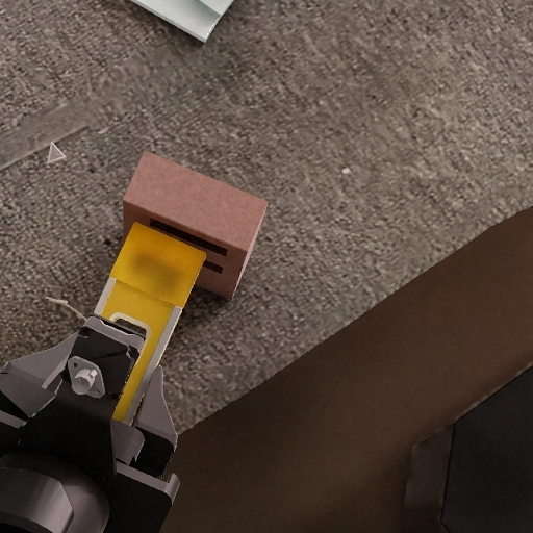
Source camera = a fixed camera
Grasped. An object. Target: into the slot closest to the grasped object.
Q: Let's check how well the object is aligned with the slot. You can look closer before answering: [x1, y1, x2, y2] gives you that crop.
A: [100, 170, 290, 360]
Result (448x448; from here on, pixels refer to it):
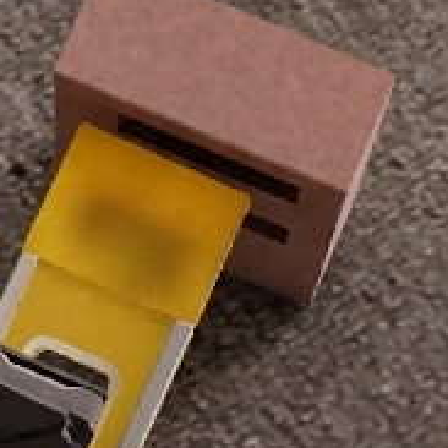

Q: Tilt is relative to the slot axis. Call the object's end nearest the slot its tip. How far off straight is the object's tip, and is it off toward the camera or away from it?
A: 9°, toward the camera

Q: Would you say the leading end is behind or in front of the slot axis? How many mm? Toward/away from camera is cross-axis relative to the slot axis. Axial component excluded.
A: Can't tell exactly from this view: somewhere between 8.0 mm in front and 2.0 mm behind. I'd look again from closer, or from another side.

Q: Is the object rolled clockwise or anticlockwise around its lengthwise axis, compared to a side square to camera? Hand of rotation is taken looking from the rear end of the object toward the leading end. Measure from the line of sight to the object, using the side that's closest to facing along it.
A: anticlockwise

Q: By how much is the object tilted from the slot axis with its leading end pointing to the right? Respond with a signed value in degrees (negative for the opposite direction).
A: 1

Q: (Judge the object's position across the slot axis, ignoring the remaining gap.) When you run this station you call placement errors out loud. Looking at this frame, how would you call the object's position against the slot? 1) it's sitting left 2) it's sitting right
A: 1

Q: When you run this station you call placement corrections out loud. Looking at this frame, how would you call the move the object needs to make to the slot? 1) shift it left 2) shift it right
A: 2
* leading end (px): [167, 160]
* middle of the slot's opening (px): [208, 159]
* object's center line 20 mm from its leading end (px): [128, 247]
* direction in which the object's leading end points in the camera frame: [0.40, -0.91, 0.08]
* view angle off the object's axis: 86 degrees
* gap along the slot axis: 4.2 mm
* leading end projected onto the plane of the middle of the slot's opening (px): [174, 142]
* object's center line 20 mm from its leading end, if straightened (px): [130, 245]
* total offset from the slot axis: 8.0 mm
